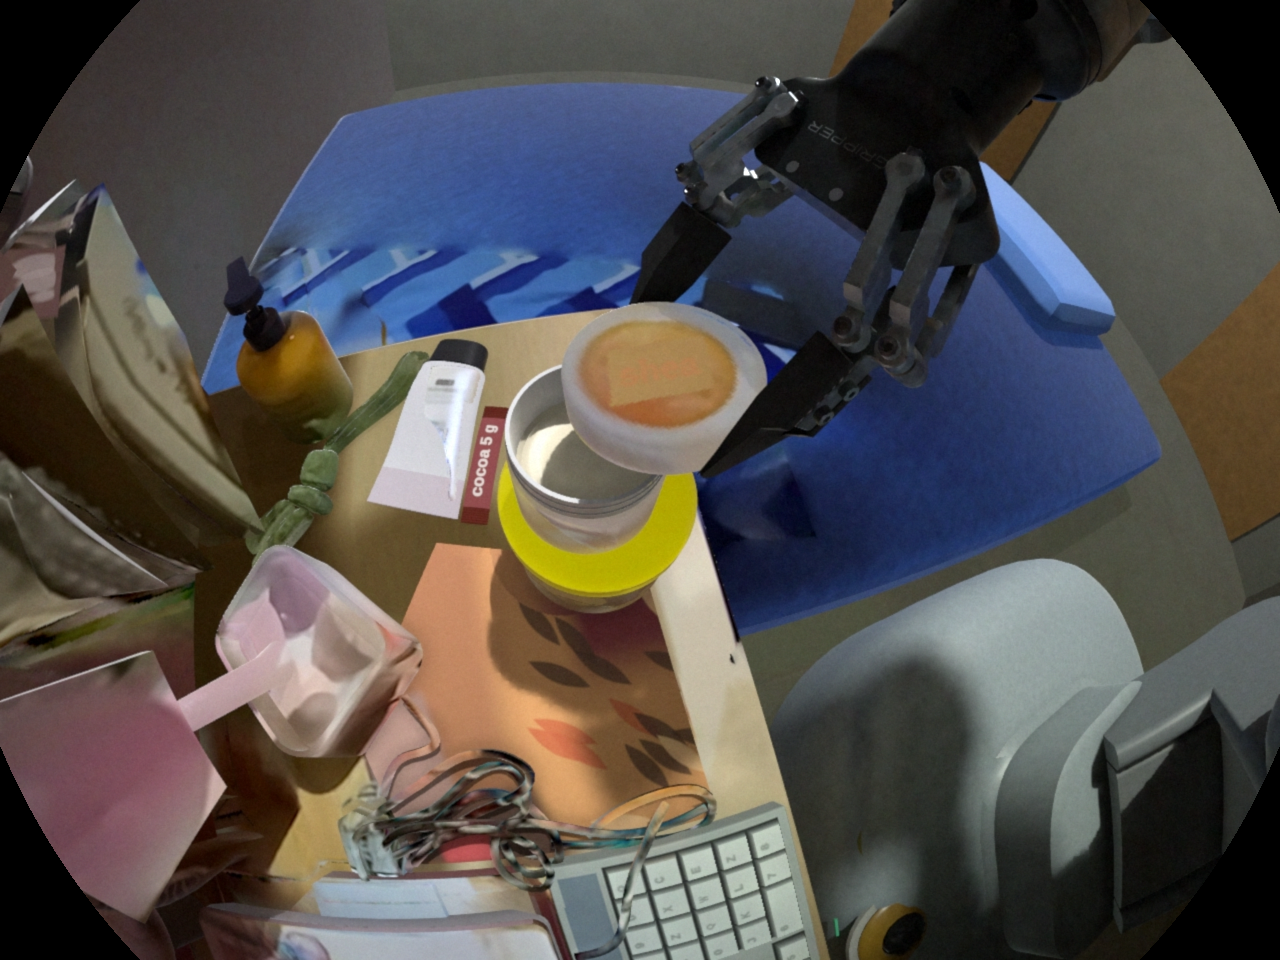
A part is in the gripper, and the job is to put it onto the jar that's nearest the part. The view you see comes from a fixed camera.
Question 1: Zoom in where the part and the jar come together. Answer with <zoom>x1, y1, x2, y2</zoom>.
<zoom>420, 150, 860, 590</zoom>
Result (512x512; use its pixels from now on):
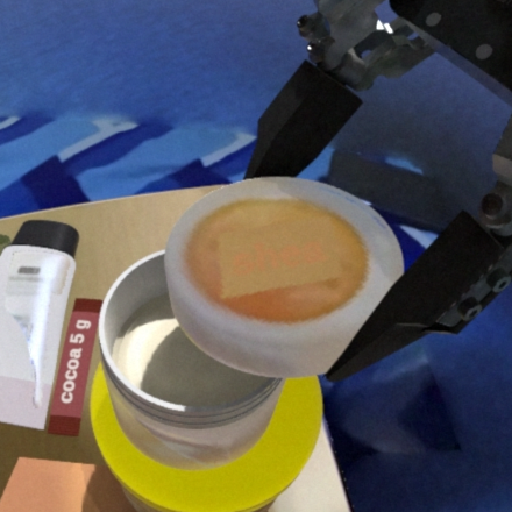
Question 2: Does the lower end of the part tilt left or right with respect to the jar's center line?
right
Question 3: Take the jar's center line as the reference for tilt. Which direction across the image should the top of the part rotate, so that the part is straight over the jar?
Right
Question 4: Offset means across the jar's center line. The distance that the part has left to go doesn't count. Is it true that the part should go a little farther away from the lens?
No
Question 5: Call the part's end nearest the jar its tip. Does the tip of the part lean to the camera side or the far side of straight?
It leans to the camera side, by 5°.
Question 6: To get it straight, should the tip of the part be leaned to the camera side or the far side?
Lean it 5° to the far side.
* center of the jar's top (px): [197, 320]
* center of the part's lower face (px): [282, 283]
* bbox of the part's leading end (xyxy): [169, 211, 393, 378]
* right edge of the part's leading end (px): [393, 295]
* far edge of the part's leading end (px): [291, 211]
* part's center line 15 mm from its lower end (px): [285, 248]
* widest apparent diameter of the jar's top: 197 px
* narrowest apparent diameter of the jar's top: 166 px
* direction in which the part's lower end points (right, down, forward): [-0.01, 0.53, 0.85]
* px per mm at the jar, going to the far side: 2.7
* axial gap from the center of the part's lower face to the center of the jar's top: 11.4 mm
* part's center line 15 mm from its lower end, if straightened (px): [290, 252]
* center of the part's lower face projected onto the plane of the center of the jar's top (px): [276, 304]
